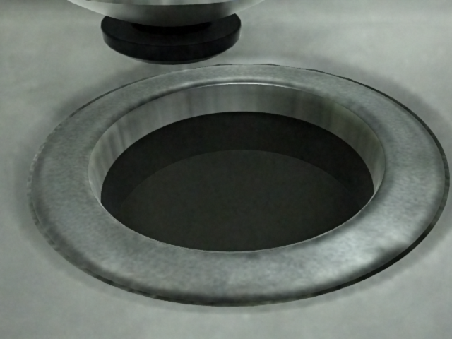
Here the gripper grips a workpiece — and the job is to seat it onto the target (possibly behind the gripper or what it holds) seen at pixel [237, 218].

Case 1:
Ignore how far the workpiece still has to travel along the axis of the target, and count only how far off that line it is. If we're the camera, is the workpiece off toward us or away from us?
away from us
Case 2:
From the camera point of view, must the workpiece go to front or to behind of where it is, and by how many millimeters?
To front, 24 mm
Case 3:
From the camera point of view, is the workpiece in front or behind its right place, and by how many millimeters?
Behind, 24 mm
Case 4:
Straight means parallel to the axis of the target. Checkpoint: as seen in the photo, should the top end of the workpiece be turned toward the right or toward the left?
left
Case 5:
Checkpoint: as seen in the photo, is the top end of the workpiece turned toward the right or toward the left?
right
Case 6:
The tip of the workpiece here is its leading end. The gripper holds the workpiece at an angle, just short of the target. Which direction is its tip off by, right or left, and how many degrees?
Left, 3 degrees
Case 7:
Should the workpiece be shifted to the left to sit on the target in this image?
No
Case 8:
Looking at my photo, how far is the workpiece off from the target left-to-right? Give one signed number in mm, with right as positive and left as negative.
-16 mm
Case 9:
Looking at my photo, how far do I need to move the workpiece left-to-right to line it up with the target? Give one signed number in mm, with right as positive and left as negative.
+16 mm
